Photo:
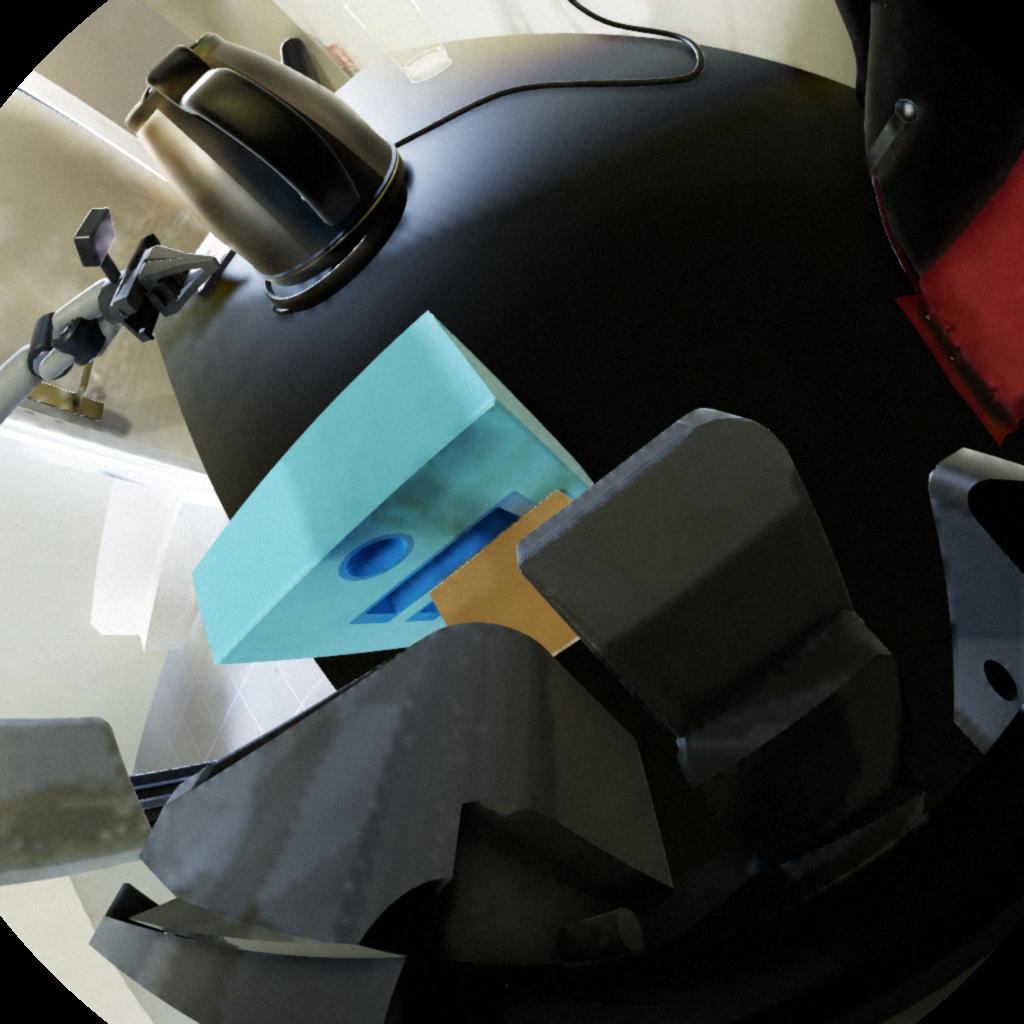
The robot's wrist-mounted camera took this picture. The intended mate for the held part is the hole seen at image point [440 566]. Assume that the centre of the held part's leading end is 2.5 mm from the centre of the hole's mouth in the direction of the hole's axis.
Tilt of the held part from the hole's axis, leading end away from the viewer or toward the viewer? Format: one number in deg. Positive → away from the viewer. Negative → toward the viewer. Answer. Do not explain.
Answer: 0
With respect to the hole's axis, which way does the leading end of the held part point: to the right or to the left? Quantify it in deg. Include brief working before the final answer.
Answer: Leading end at (498, 546)
30 mm back along its center line: (556, 635)
If it were straight, that would be at (555, 636)
The difference has a component of 0.9 px to the right
At about 3.76 px/mm, that's 0.9 / 3.76 = 0.2 mm
Its rear end leans asin(0.2 / 30) = 0° that way
Answer: 0 deg
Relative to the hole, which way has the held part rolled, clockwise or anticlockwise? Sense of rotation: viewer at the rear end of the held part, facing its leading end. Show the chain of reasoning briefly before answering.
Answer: Across its leading end, its midline runs from (439, 593) to (564, 492)
Matched to the hole, that would run from (438, 593) to (565, 493)
So it's rolled about 2° anticlockwise
Answer: anticlockwise
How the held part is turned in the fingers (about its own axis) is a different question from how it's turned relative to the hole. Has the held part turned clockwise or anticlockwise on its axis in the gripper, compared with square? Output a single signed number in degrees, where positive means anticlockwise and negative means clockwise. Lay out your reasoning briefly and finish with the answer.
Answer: Across its leading end, its midline runs from (439, 593) to (564, 492)
Square in the fingers, that would run from (437, 593) to (565, 493)
So it's rolled about 2° anticlockwise
Answer: 2
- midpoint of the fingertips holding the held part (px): (521, 600)
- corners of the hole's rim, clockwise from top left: (364, 613), (497, 506), (520, 516), (396, 613)
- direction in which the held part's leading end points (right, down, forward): [-0.52, -0.77, 0.37]
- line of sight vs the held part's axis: 71 deg
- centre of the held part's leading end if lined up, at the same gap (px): (444, 574)
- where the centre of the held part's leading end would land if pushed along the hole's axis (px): (494, 538)
